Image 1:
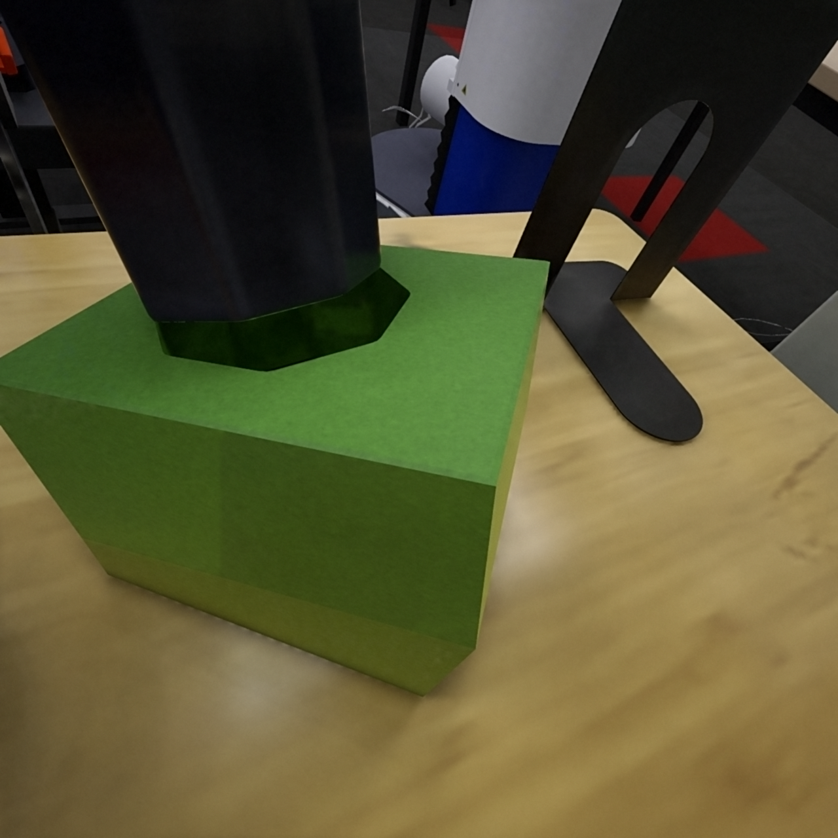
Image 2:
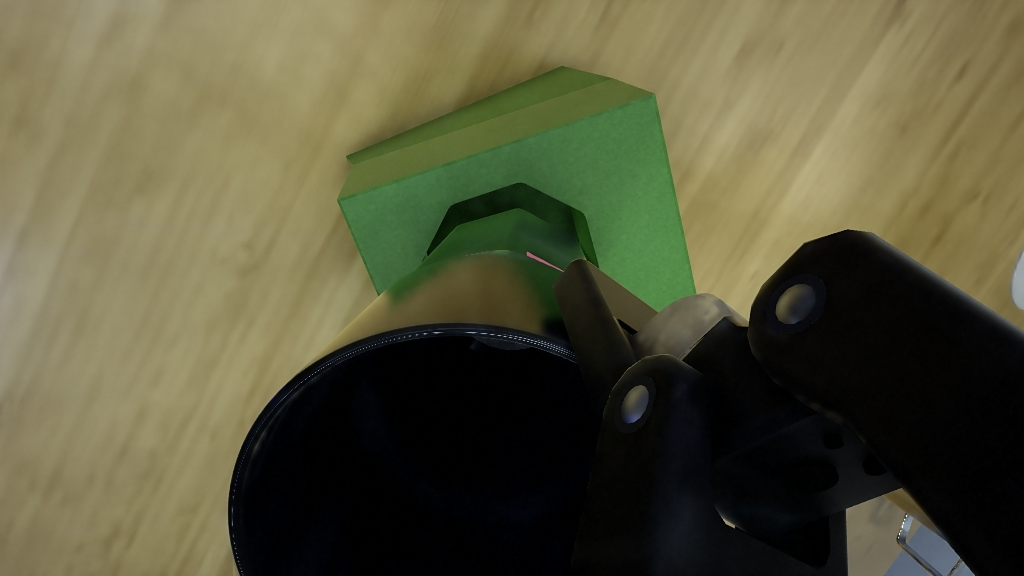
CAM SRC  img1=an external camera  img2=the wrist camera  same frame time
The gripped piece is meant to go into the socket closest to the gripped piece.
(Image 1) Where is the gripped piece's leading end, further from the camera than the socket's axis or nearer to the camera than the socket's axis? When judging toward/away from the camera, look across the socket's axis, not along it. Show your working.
Image 1: leading end at (266, 285), socket at (283, 300)
Image 2: leading end at (511, 287), socket at (512, 272)
Let g be the gap along the axis, d the offset away from image 1's camera, and s the offset to the right in image 1
s ≈ -3.2 mm
In image 1 it looks 4.0 mm out along the axis: 0.91 g + 0.42 d + 0.01 s = 4.0
In image 2 it looks 4.8 mm out along the axis: 0.38 g - 0.76 d - 0.52 s = 4.8
Solving: g = 5.1 mm, d = -1.6 mm
Final answer: nearer
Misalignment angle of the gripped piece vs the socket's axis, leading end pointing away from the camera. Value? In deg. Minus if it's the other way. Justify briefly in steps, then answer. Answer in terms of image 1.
If it were straight, the gripped piece would be seen about 67° from end-on
It's seen about 77° from end-on
Its tail end leans 77 - 67 = 10° further from the camera, so its leading end points nearer to the camera
Final answer: -10
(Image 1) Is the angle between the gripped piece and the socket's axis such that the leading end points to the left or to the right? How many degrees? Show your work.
Leading end at (266, 285)
30 mm back along its center line: (227, 142)
If it were straight, that would be at (235, 144)
The difference has a component of 8.3 px to the left
At about 5.09 px/mm, that's 8.3 / 5.09 = 1.6 mm
Its tail end leans asin(1.6 / 30) = 3° that way, so its leading end points to the right
Final answer: 3° right
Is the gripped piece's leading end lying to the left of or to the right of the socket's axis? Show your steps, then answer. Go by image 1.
Leading end at (266, 285), socket at (283, 300)
Gap along the axis ≈ 5.2 mm
Pushed straight in, it lands at (271, 305)
Its miss has a component of 13.3 px to the left
Scale that way ≈ 4.15 px/mm
Offset = 13.3 / 4.15 = 3.2 mm
Final answer: left
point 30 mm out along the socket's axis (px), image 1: (257, 169)
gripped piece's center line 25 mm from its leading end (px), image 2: (506, 314)
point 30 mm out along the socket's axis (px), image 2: (523, 308)
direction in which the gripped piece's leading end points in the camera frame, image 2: [0.05, -0.32, 0.94]
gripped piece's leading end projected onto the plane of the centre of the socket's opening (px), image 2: (509, 281)
